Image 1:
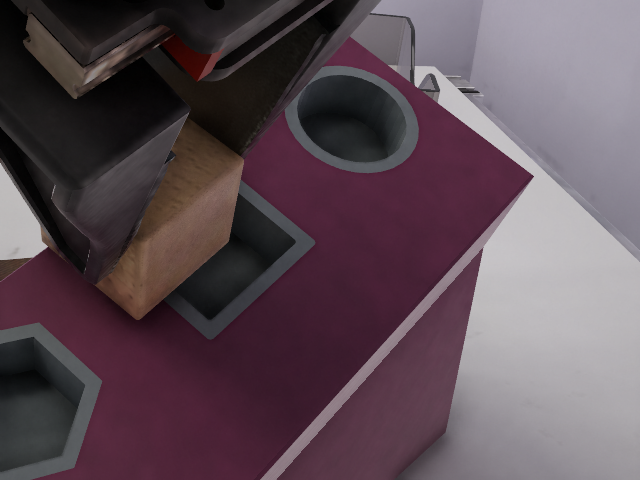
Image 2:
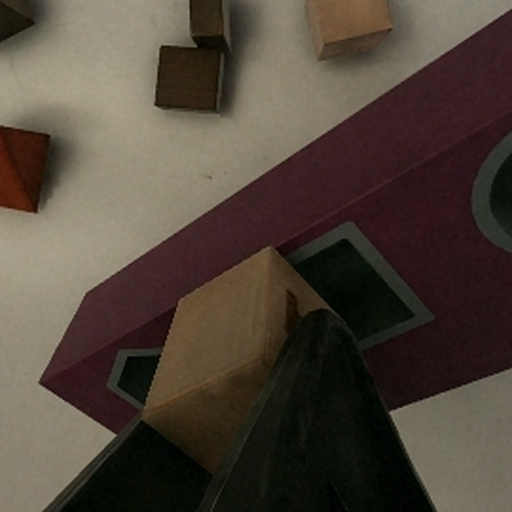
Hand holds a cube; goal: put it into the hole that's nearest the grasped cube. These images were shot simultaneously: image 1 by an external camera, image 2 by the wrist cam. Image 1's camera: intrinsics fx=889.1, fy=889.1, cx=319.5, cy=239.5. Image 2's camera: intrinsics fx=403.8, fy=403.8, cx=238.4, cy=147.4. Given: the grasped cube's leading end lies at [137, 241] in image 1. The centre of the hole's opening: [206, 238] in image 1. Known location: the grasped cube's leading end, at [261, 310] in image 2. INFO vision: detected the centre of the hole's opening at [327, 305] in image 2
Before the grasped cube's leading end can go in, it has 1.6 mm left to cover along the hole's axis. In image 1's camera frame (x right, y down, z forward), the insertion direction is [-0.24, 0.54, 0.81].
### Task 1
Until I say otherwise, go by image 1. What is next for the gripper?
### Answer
Swing the cube's tail end 3° right, pivoting on its leading end. Move the cube 15.5 mm right and 5.5 mm away from the camera. Then guide it straight in.
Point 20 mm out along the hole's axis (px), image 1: [218, 188]
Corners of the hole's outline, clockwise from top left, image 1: [111, 234], [203, 164], [297, 241], [209, 321]
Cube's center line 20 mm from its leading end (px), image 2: [254, 385]
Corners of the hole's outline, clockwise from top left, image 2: [239, 295], [345, 237], [416, 316], [312, 361]
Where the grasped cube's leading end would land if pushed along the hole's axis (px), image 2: [261, 305]
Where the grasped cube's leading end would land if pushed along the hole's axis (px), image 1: [136, 245]
